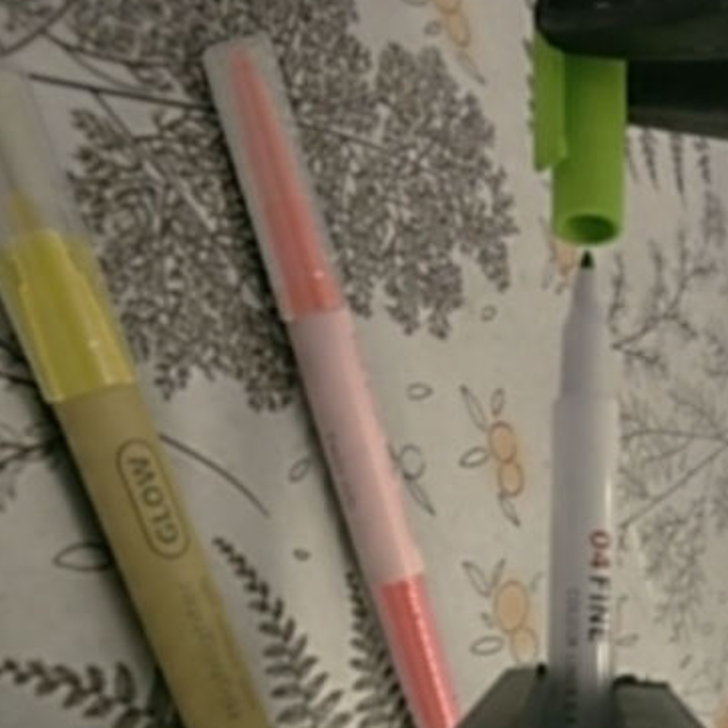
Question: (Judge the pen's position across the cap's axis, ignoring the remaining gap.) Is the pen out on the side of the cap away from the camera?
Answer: No
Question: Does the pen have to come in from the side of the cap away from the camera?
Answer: No
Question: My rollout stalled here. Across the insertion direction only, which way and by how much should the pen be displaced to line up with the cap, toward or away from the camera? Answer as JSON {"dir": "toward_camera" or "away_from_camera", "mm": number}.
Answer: {"dir": "away_from_camera", "mm": 2}
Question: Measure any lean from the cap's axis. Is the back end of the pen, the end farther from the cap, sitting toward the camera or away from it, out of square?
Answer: Away from it
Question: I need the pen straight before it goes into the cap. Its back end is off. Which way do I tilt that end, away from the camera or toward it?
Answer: Toward the camera.
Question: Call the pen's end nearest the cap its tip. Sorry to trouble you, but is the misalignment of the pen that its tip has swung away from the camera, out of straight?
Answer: No
